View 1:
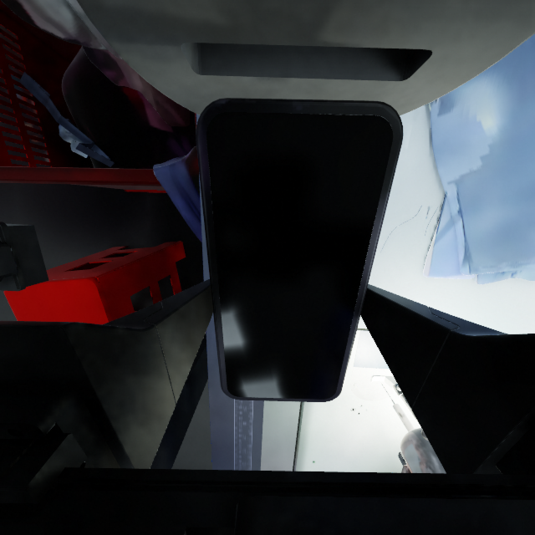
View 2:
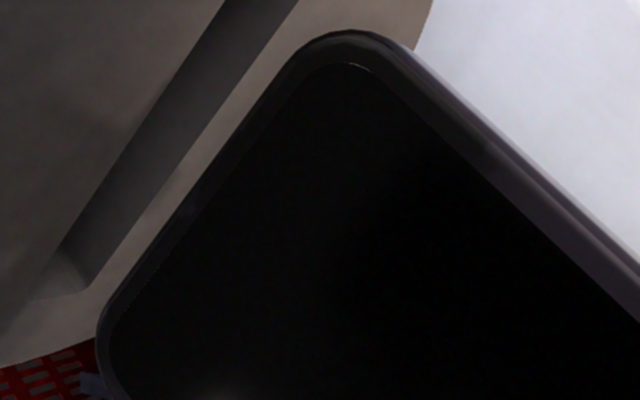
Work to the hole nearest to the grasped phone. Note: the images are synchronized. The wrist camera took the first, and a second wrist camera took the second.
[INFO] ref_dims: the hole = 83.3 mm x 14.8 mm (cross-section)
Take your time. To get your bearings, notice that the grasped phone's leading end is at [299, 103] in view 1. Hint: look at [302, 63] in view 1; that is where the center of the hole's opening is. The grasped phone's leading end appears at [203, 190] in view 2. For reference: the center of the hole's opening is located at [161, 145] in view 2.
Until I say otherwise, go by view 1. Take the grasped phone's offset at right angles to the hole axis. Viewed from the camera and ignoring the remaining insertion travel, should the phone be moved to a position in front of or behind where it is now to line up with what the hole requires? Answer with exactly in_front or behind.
in_front
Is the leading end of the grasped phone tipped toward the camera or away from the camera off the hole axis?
Toward
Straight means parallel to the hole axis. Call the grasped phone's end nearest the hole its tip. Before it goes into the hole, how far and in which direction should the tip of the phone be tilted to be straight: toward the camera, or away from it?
6.5° away from the camera
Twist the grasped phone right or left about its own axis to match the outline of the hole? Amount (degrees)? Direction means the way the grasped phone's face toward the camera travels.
Left, 0.6 degrees
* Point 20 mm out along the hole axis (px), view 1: [298, 128]
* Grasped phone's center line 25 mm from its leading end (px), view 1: [295, 176]
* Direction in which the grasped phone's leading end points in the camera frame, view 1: [0.02, -0.93, -0.37]
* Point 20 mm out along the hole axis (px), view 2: [224, 228]
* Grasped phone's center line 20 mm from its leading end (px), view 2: [278, 275]
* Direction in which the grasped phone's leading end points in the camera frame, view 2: [-0.67, -0.70, 0.26]
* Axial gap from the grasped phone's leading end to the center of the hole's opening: 0.011 m
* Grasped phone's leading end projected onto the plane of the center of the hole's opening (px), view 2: [169, 145]
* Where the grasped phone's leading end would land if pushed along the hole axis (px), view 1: [302, 67]
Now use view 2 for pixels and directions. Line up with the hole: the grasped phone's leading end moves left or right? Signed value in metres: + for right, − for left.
-0.001
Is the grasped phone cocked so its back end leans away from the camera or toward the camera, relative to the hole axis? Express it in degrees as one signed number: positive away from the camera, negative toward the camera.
+5.0
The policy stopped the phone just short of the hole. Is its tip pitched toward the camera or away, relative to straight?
Its tip is pitched toward the camera.
